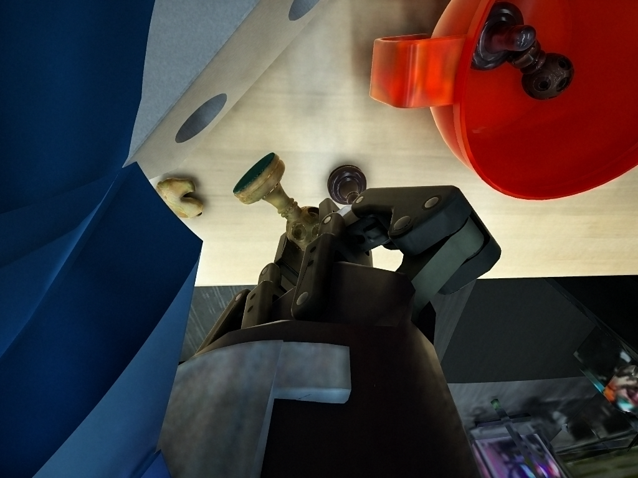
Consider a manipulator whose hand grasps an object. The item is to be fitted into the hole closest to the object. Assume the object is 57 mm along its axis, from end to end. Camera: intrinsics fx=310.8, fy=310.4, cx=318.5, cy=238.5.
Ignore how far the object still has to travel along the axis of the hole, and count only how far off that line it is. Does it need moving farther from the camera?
No.

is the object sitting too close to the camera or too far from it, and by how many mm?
too far from the camera, 2.9 mm

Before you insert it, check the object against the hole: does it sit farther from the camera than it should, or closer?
Farther

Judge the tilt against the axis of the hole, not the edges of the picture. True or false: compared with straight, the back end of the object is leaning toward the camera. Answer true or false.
false

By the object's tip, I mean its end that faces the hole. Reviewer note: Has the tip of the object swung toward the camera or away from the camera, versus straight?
The tip has swung 11° toward the camera.

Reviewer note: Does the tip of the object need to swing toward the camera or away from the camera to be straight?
The tip needs to swing 11° away from the camera.
